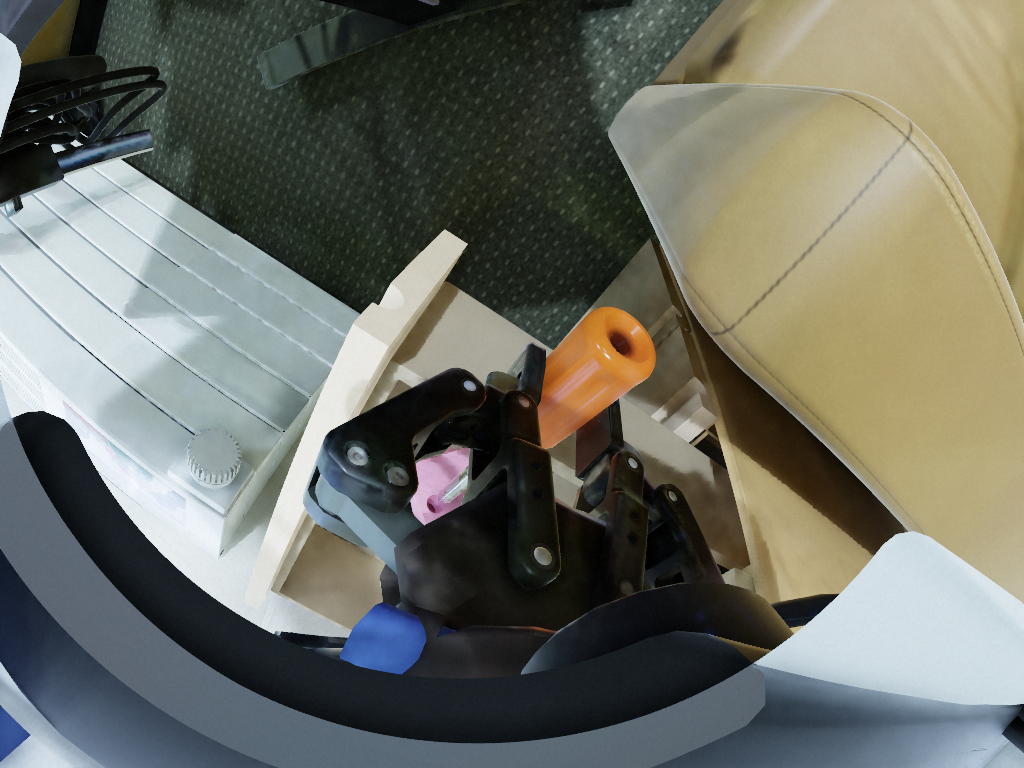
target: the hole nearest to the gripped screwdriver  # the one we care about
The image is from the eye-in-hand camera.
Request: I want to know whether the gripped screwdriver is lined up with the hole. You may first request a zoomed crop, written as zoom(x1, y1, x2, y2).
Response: zoom(380, 440, 480, 540)
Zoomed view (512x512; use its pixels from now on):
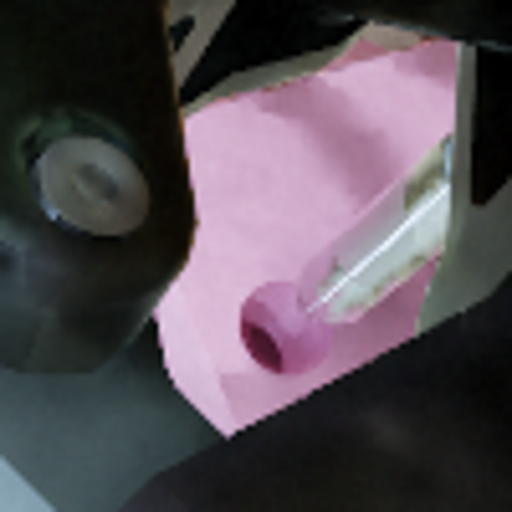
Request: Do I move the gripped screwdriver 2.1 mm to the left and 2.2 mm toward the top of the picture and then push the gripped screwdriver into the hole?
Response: Not yet. That move goes the wrong way. Shift the gripped screwdriver 2.1 mm to the left and 2.2 mm toward the bottom of the picture. Then slide it straight in.
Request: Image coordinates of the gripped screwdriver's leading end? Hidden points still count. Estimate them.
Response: [303, 313]
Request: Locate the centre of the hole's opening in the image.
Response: [285, 328]
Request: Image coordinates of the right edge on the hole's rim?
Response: [332, 336]
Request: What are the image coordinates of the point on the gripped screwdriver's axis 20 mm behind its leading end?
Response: [358, 267]
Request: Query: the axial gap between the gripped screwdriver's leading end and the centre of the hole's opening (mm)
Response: 0.5
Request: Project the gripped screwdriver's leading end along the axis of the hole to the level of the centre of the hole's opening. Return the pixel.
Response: [302, 314]
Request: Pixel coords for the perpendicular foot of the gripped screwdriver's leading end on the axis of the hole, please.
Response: [287, 327]
